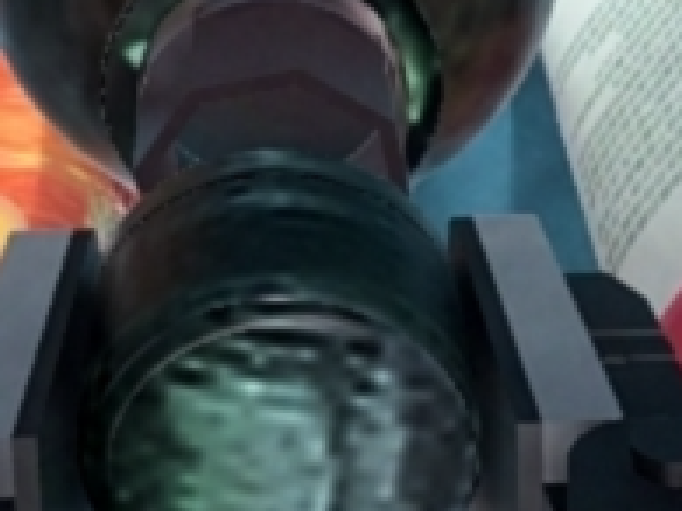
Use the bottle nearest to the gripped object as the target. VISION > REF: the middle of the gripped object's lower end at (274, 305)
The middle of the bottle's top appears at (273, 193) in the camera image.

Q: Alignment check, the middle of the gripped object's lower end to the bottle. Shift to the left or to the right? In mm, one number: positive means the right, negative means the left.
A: +0.1

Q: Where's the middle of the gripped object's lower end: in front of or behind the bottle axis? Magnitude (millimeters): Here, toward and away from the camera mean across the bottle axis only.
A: Behind, 3.2 mm

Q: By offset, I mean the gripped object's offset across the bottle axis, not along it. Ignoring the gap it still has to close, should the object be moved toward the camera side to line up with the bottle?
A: Yes

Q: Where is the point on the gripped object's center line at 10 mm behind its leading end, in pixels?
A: (278, 388)

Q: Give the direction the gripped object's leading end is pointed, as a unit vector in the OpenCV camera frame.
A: [0.01, -0.35, 0.94]

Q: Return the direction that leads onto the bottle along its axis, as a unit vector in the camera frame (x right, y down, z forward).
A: [0.02, -0.34, 0.94]

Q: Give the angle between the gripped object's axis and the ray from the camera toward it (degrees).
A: 36 degrees

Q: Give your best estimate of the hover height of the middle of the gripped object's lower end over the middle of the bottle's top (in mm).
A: 11.0 mm

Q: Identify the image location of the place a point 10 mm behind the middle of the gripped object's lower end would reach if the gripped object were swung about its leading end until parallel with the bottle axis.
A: (277, 387)

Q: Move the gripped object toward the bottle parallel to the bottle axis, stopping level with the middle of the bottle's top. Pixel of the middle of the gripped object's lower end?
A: (272, 226)

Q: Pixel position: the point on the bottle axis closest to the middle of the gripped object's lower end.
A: (275, 270)
